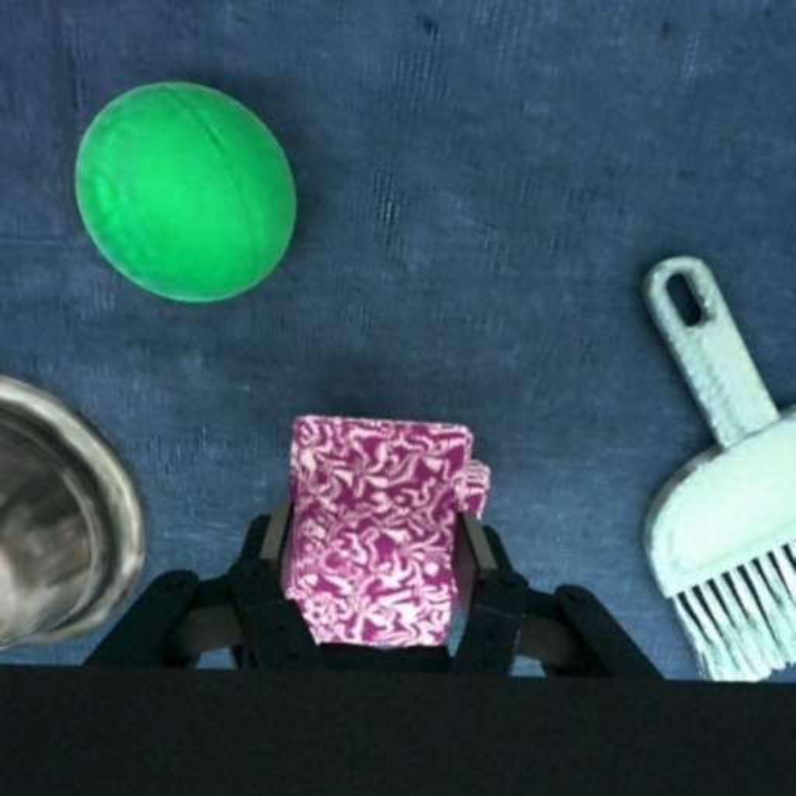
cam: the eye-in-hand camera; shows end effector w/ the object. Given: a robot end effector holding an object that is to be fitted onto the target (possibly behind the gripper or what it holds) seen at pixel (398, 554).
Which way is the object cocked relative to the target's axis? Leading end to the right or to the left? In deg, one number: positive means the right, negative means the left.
-6.4

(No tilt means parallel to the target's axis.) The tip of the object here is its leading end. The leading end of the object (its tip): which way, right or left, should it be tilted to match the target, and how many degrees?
Right, 6.4°

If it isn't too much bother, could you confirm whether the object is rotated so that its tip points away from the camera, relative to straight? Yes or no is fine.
Yes

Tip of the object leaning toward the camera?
No

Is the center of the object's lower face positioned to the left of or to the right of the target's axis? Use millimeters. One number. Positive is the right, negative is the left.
-10.5

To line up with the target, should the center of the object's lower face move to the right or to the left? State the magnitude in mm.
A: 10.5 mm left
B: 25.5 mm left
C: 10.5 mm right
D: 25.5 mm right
C

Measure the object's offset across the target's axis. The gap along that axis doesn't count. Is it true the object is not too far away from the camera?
Yes

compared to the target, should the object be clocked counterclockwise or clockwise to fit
clockwise

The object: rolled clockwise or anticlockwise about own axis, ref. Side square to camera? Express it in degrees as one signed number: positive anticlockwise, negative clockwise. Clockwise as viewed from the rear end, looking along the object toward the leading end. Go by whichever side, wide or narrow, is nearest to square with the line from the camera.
-8.4

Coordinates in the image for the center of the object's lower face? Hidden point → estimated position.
[373, 532]

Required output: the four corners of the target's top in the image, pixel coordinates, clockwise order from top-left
[350, 448], [491, 478], [440, 649], [314, 623]

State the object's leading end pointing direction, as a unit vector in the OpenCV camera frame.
[-0.08, -0.29, 0.95]

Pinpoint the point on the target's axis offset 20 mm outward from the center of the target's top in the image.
[396, 583]

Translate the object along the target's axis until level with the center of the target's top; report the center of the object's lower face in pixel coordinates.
[378, 495]
